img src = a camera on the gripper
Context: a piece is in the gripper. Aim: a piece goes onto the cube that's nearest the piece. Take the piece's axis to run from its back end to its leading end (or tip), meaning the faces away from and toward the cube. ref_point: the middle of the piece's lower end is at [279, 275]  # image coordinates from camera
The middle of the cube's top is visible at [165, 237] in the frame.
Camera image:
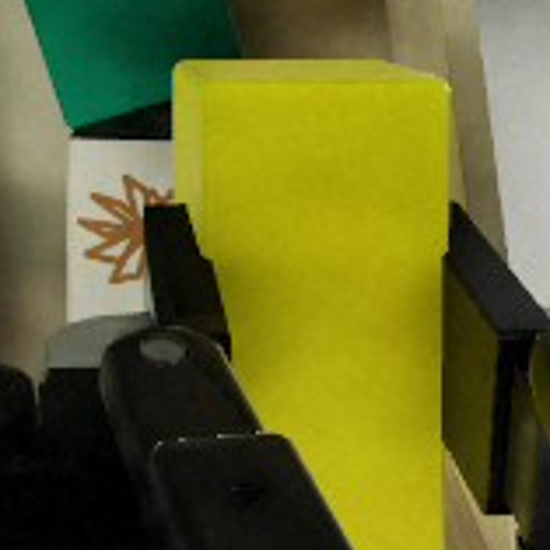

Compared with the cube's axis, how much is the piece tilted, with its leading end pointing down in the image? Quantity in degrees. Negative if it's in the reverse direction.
3
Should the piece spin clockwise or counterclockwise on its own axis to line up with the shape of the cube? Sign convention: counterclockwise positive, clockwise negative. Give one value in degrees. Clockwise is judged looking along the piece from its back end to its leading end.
-1
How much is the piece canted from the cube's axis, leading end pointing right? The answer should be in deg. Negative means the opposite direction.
-6
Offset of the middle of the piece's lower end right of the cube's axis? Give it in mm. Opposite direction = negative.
16
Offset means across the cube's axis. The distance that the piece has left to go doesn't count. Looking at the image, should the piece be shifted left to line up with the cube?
Yes
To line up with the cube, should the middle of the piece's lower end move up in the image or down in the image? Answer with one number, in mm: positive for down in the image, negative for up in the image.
0
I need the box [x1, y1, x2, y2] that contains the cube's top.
[63, 135, 270, 340]
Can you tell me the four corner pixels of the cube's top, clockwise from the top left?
[65, 135], [270, 140], [264, 340], [63, 331]
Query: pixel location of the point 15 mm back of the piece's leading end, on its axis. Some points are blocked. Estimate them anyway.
[297, 304]
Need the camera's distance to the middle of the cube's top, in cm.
20.2 cm
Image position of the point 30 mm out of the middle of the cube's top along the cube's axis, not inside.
[158, 298]
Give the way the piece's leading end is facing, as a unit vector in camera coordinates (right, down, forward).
[-0.02, -0.06, 1.00]
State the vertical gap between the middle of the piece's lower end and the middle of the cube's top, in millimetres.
18
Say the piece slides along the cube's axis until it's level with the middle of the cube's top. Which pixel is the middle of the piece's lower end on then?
[272, 240]
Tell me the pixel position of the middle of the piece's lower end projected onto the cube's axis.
[161, 271]
